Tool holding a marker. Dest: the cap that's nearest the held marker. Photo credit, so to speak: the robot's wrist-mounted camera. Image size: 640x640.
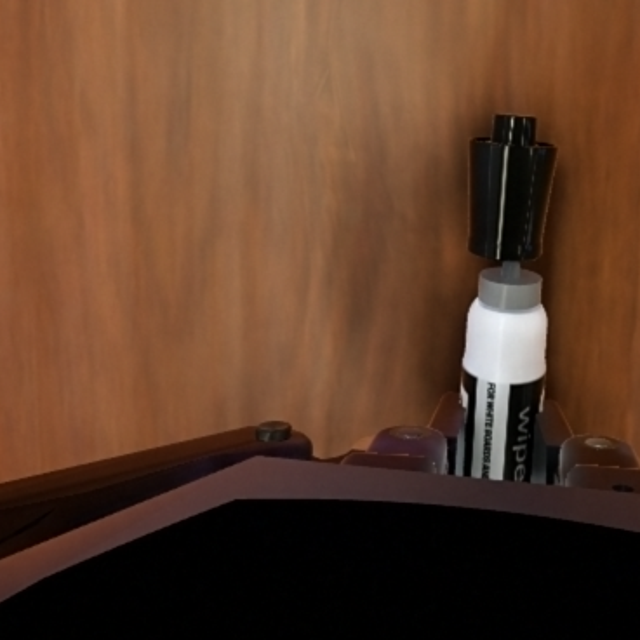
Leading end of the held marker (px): x=511, y=258
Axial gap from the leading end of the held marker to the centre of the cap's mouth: 0.12 cm
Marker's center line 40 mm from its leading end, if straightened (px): x=495, y=441
